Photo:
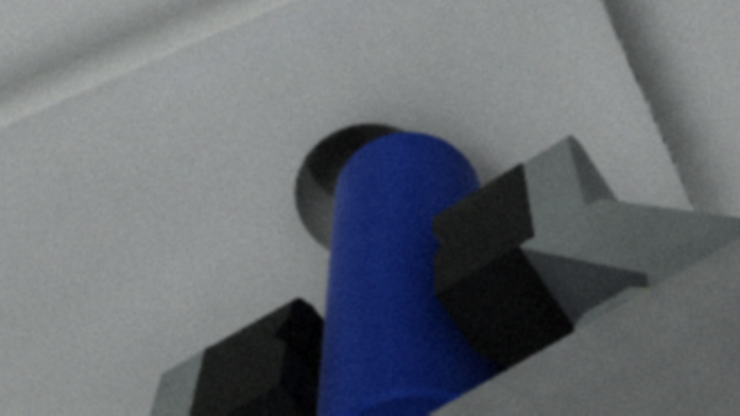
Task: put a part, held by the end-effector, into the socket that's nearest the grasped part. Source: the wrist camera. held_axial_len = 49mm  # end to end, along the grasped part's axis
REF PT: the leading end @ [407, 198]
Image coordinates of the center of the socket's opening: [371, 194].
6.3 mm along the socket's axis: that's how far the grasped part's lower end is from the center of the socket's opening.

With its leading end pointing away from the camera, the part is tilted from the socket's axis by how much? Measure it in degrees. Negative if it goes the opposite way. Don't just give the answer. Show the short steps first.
If it were straight, the part would be seen about 26° from end-on
It's seen about 26° from end-on
Its back end leans 26 - 26 = 0°
Answer: 0

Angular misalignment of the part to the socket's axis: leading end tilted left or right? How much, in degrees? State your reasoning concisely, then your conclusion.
Leading end at [407, 198]
30 mm back along its center line: [411, 348]
If it were straight, that would be at [409, 346]
The difference has a component of 2.3 px right
At about 11.28 px/mm, that's 2.3 / 11.28 = 0.2 mm
Its back end leans asin(0.2 / 30) = 0° that way
Answer: 0°

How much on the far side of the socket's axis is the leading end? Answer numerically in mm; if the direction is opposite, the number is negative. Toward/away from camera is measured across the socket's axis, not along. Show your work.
Leading end at [407, 198], socket at [371, 194]
Gap along the axis ≈ 6.3 mm
Pushed straight in, it lands at [407, 173]
Its miss has a component of 22.2 px closer to the camera
Scale that way ≈ 8.22 px/mm
Offset = 22.2 / 8.22 = 2.7 mm
Answer: -2.7
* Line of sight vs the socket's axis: 26°
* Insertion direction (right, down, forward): [-0.01, -0.27, 0.96]
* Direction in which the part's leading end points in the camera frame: [-0.02, -0.27, 0.96]
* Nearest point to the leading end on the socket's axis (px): [370, 220]
